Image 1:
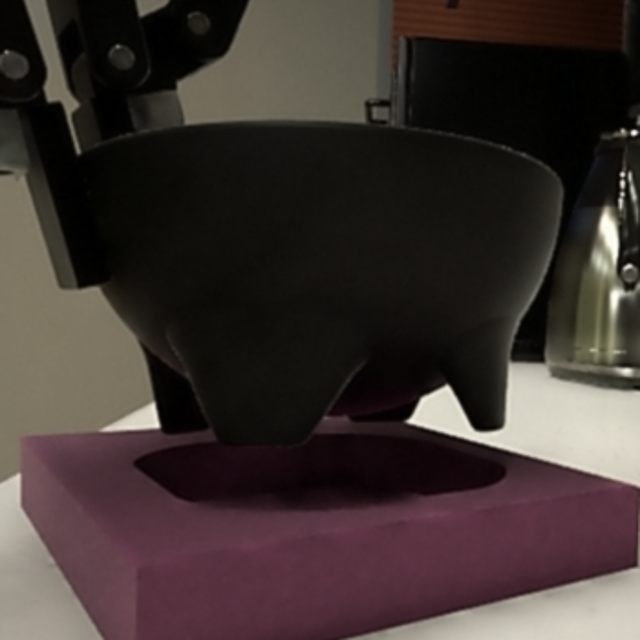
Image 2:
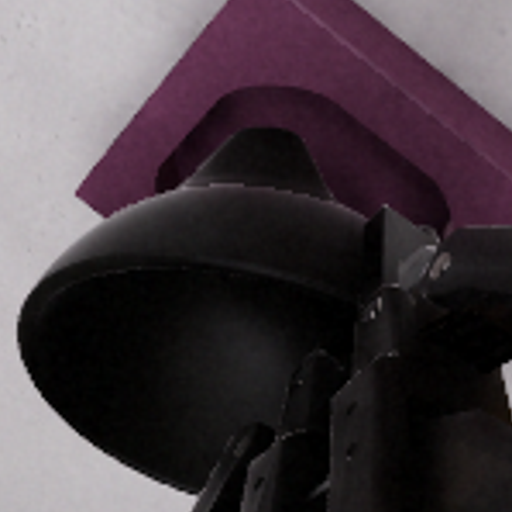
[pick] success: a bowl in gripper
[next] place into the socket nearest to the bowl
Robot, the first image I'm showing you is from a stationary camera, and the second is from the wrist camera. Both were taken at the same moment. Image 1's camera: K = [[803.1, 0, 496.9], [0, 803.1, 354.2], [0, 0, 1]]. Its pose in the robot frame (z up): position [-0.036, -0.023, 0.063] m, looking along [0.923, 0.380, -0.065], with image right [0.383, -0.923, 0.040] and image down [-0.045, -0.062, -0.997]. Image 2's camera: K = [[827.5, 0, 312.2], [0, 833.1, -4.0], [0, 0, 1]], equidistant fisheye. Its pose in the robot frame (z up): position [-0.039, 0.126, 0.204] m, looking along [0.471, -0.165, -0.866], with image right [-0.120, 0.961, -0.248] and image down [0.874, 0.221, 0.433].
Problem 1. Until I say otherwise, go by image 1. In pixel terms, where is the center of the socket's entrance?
(324, 463)

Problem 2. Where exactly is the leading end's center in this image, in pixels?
(332, 431)

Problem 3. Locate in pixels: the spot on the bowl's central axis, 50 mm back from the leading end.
(330, 240)

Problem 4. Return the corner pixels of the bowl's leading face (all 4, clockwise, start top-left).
(149, 433), (390, 420), (531, 430), (237, 451)

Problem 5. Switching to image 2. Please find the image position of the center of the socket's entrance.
(297, 216)

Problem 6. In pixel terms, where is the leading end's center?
(289, 240)

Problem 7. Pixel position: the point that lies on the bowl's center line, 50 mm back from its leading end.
(252, 377)

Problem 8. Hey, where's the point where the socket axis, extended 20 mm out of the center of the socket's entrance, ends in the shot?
(279, 260)

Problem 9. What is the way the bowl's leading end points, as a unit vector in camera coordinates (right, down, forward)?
[0.17, -0.50, 0.85]

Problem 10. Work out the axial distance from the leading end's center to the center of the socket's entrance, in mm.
7.8 mm

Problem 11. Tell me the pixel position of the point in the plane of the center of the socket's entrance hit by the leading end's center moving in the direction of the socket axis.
(295, 224)

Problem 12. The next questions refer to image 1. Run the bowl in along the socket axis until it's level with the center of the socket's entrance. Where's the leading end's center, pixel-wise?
(331, 461)

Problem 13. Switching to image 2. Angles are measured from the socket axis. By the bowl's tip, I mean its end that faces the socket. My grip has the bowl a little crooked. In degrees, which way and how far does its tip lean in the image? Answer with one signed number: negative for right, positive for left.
5.6°

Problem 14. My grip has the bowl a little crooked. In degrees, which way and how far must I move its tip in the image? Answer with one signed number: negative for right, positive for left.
-5.6°

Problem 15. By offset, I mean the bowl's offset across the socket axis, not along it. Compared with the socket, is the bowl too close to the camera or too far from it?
Too far

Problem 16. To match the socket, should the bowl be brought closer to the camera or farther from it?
Closer

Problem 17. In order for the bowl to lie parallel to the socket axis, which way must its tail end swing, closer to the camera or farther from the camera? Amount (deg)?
Closer, 2.6°

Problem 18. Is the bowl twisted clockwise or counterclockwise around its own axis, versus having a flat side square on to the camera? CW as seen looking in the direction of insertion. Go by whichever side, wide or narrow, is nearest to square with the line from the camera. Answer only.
Clockwise

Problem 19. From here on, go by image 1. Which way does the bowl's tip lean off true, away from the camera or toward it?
Toward

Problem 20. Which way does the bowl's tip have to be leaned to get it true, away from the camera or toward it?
Away

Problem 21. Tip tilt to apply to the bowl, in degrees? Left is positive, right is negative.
+2.2°
